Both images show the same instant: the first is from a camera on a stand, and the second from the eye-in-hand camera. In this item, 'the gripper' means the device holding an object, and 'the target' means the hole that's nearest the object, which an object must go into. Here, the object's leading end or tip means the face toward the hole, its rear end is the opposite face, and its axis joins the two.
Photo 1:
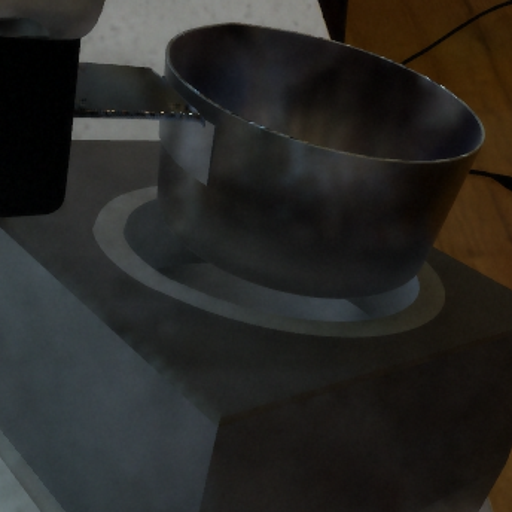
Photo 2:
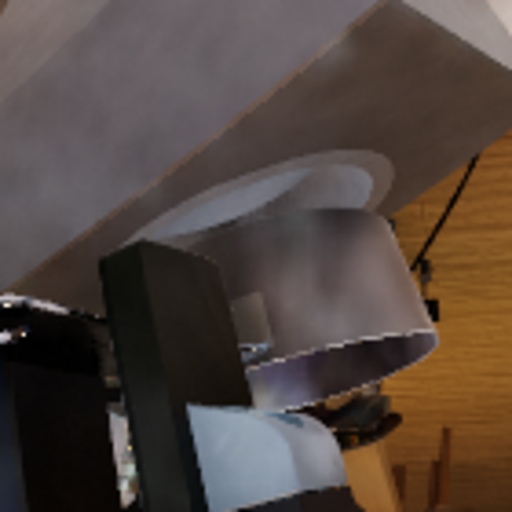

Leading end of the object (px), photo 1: [294, 222]
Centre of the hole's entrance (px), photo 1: [275, 248]
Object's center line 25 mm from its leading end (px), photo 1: [326, 98]
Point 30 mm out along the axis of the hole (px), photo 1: [312, 92]
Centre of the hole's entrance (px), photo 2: [250, 239]
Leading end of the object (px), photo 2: [270, 259]
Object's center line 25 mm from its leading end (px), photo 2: [299, 372]
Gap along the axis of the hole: 5 mm
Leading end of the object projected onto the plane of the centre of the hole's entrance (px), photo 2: [261, 239]
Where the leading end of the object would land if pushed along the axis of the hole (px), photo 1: [288, 246]
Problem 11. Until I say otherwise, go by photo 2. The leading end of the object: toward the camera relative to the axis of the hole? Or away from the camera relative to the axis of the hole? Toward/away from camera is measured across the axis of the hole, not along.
Away
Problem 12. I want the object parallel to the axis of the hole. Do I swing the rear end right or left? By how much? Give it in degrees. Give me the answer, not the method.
Right, 9°
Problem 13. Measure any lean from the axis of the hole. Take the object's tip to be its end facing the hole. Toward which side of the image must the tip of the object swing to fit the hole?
Left
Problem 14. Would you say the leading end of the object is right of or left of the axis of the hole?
Right
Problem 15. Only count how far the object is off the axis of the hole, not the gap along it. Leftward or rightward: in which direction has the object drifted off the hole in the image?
Rightward
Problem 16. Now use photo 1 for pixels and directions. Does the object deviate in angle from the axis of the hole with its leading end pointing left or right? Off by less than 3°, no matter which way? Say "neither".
neither
